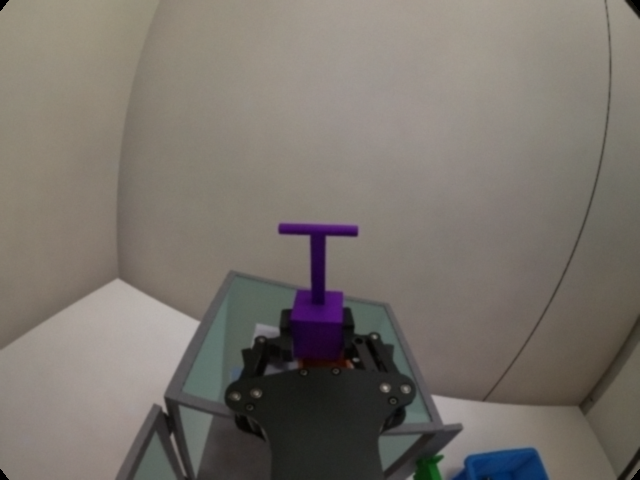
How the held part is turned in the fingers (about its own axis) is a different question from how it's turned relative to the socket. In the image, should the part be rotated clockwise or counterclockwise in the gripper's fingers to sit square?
counterclockwise
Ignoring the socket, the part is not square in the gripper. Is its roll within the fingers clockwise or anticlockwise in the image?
Clockwise
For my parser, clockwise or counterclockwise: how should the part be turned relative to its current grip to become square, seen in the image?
counterclockwise
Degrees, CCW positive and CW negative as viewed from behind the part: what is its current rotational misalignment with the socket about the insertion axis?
-7°
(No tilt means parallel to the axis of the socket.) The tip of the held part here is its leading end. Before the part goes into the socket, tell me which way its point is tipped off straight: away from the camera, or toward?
Away
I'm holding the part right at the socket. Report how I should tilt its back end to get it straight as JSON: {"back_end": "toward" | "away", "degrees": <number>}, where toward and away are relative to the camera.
{"back_end": "away", "degrees": 10}
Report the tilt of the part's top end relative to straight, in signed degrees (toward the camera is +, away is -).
+10°
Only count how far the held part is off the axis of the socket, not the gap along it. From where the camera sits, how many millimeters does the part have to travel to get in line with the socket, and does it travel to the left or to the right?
7.7 mm, to the right
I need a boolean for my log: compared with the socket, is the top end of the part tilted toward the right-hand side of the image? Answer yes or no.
no
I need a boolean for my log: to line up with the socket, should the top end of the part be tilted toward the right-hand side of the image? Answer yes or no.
yes
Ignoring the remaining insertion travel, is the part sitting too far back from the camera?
Yes.
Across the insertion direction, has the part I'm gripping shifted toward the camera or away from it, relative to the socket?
It has shifted away from the camera.
